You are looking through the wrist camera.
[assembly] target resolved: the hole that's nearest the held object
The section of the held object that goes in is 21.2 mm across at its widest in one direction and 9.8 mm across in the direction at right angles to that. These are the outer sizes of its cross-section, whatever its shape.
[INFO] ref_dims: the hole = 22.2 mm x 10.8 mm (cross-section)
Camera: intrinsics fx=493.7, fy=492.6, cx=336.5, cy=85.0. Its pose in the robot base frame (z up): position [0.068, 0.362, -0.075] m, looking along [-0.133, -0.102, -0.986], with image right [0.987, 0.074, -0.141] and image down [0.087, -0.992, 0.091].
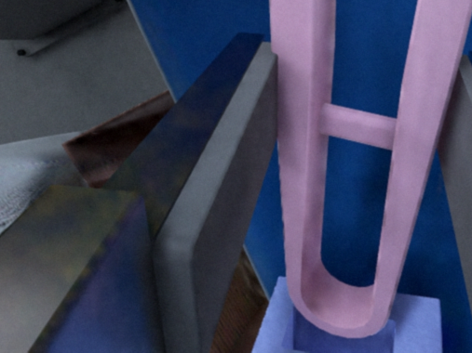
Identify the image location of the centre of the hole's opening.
[340, 333]
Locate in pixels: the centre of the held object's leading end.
[340, 314]
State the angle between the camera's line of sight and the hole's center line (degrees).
41°
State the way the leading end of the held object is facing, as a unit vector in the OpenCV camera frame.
[-0.06, 0.88, 0.46]
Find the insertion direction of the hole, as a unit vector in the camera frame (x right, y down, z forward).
[-0.03, 0.92, 0.38]
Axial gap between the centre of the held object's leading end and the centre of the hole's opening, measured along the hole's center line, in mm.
7 mm
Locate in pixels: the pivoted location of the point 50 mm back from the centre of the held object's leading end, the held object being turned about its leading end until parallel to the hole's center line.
[351, 77]
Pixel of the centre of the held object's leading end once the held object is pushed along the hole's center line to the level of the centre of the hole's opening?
[339, 341]
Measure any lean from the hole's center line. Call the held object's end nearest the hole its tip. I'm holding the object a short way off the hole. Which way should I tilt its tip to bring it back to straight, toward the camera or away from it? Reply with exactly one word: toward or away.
toward
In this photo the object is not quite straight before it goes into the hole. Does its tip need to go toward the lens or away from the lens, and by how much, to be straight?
Toward the lens, 5°
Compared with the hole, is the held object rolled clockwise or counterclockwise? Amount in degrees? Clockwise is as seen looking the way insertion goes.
clockwise, 9°
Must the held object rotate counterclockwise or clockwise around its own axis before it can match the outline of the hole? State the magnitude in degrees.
counterclockwise, 9°
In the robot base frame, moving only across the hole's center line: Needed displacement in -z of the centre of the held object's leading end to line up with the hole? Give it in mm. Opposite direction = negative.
2
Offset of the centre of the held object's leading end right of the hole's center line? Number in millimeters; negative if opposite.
0
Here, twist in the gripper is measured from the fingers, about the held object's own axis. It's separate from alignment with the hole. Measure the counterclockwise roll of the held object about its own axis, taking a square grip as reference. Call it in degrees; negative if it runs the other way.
-15
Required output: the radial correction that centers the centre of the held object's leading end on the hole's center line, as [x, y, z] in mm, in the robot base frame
[-0.1, 0.6, -1.9]
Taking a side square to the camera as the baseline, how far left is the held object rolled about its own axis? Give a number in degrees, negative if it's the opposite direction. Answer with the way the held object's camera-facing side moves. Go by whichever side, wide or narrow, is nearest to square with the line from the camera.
13
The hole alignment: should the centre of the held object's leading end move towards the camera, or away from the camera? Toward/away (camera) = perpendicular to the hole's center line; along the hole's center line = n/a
away
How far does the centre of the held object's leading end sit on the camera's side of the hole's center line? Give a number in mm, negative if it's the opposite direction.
2
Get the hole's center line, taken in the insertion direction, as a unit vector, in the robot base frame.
[0.00, -0.96, -0.29]
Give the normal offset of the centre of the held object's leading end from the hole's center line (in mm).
2 mm
